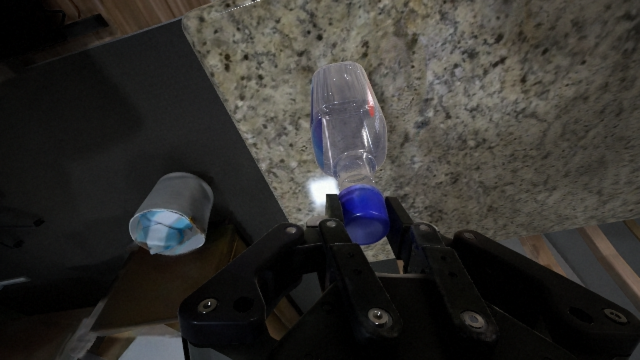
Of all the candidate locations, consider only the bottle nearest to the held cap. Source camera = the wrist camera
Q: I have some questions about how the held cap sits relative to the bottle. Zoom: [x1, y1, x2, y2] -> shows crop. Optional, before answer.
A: [320, 130, 430, 240]
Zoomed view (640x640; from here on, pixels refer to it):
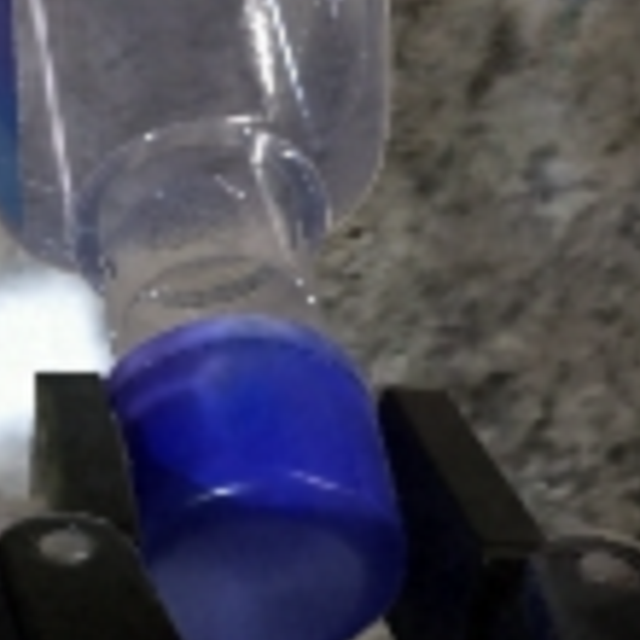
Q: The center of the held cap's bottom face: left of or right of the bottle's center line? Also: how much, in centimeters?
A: 0.0 cm
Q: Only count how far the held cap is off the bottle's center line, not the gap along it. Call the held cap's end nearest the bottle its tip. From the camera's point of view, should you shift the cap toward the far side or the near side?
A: The far side
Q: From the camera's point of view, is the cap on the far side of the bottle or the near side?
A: The near side
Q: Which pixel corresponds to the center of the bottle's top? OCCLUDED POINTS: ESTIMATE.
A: (216, 331)
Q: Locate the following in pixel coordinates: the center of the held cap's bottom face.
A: (229, 420)
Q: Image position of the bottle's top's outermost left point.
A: (109, 349)
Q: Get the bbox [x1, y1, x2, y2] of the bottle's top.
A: [109, 248, 323, 406]
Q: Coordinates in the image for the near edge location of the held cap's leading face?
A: (210, 315)
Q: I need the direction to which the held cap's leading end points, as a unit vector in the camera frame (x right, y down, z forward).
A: [0.00, -0.64, 0.77]
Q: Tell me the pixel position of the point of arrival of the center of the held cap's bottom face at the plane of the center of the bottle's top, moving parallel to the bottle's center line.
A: (210, 316)
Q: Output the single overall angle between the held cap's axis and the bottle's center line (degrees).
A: 1°
